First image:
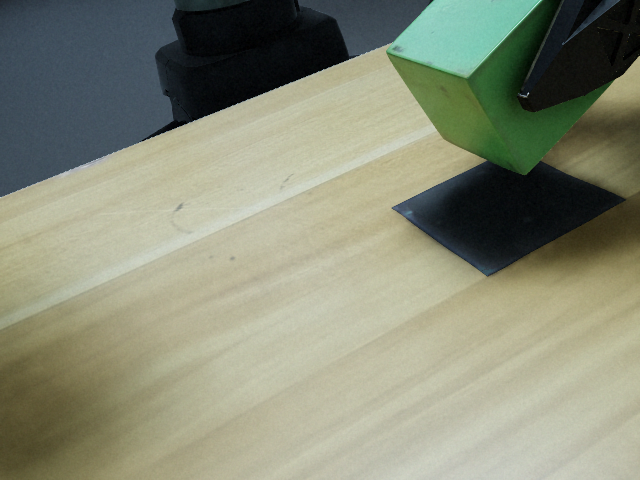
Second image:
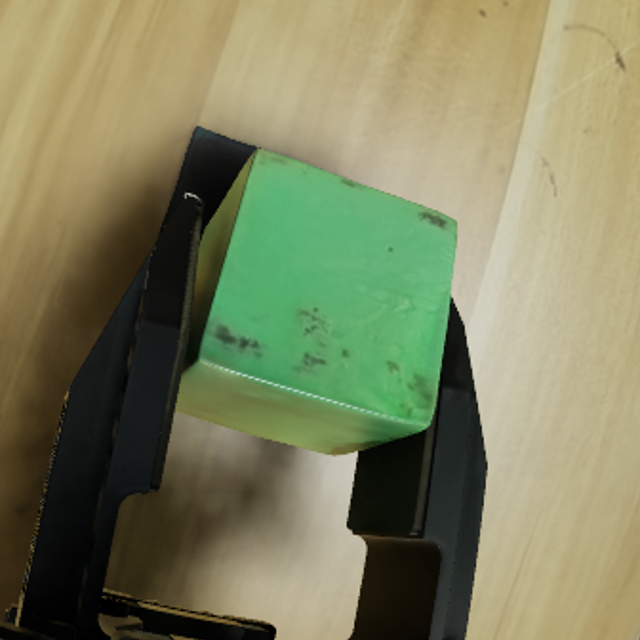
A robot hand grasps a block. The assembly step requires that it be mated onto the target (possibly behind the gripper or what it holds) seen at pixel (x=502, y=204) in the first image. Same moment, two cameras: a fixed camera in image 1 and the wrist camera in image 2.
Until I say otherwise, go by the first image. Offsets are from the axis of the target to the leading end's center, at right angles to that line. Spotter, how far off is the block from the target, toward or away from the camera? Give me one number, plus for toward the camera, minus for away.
-12 mm
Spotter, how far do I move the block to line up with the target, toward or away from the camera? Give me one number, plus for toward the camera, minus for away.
+12 mm
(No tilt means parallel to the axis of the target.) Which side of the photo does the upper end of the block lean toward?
The left.
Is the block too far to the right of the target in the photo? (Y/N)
Y
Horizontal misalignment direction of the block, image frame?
right
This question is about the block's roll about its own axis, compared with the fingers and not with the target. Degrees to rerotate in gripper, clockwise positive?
-3°
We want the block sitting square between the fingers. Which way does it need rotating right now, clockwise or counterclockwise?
It needs rotating counterclockwise, by 3°.
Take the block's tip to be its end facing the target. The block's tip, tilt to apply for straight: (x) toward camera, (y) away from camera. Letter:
x
